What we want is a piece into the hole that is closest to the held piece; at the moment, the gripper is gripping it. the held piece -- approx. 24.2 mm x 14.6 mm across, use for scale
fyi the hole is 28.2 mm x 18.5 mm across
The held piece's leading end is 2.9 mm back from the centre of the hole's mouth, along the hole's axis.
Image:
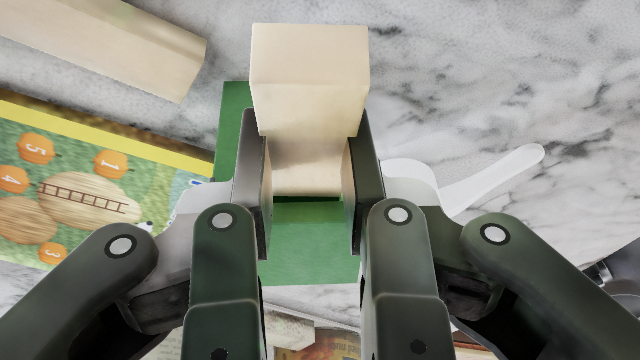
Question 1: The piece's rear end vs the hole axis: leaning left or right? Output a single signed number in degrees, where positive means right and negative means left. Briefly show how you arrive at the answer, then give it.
Leading end at (306, 176)
50 mm back along its center line: (308, 110)
If it were straight, that would be at (304, 61)
The difference has a component of 3.0 px right
At about 3.83 px/mm, that's 3.0 / 3.83 = 0.8 mm
Its rear end leans asin(0.8 / 50) = 1° that way, so its leading end points left
Answer: 1
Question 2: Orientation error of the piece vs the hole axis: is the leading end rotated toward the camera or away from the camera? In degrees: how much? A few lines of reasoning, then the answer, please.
Leading end at (306, 176)
50 mm back along its center line: (308, 110)
If it were straight, that would be at (304, 61)
The difference has a component of 41.0 px toward the camera
At about 2.55 px/mm, that's 41.0 / 2.55 = 16.1 mm
Its rear end leans asin(16.1 / 50) = 19° that way, so its leading end points away from the camera
Answer: 19° away
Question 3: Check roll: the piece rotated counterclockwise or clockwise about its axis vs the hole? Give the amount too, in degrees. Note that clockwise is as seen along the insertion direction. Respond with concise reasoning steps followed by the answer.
Across its leading end, its midline runs from (271, 176) to (340, 177)
Matched to the hole, that would run from (271, 177) to (340, 176)
So it's rolled about 2° clockwise
Answer: 2° clockwise
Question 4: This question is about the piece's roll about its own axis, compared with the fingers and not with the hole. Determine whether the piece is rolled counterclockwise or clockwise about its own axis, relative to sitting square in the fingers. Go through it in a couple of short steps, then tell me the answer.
Across its leading end, its midline runs from (271, 176) to (340, 177)
Square in the fingers, that would run from (271, 177) to (340, 176)
So it's rolled about 2° clockwise
Answer: Clockwise
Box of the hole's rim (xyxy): [264, 160, 346, 203]
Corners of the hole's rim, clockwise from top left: (266, 161), (342, 160), (346, 200), (264, 203)
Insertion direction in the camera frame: [-0.01, 0.62, 0.79]
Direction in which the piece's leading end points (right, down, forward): [-0.04, 0.33, 0.94]
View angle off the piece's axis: 20°
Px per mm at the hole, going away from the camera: 2.2
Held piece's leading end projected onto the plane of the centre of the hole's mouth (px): (306, 181)
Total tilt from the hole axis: 19°
